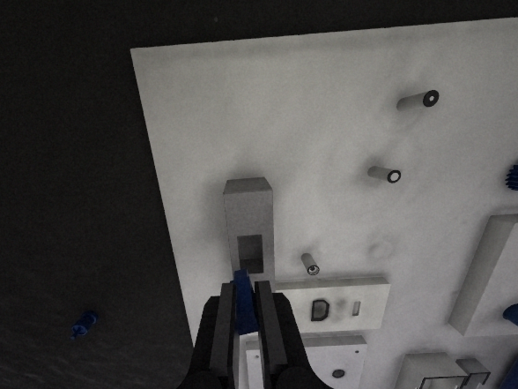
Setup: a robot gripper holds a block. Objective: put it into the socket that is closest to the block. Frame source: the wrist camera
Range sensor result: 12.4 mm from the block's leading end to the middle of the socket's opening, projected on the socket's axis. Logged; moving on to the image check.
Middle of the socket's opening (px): x=250, y=255
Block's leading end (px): x=245, y=284
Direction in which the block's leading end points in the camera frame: [0.01, -0.24, 0.97]
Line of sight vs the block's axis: 34°
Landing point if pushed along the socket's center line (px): x=244, y=269

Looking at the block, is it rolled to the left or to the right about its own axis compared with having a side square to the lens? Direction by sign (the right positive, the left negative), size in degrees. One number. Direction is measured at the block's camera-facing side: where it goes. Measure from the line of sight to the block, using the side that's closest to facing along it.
-15

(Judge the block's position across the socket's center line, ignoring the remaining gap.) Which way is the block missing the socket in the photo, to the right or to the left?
It's missing it to the left.

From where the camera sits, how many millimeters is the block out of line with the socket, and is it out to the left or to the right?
4.0 mm, to the left

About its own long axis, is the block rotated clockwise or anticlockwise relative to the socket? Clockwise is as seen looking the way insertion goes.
Anticlockwise

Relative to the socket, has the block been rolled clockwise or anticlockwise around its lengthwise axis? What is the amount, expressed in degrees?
Anticlockwise, 11°

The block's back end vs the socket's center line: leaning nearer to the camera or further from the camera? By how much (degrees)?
Nearer, 6°

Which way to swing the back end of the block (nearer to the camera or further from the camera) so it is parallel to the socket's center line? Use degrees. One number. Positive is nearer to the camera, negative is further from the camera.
-6

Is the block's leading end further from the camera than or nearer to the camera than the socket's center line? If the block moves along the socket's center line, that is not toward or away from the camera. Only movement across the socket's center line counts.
Further

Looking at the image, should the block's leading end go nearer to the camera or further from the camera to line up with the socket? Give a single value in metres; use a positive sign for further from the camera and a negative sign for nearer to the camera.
-0.0095

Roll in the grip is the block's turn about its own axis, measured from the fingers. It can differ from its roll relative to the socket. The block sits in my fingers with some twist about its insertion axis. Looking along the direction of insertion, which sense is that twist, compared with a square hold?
Counterclockwise

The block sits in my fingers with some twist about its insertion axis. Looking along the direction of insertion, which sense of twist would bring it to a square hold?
Clockwise
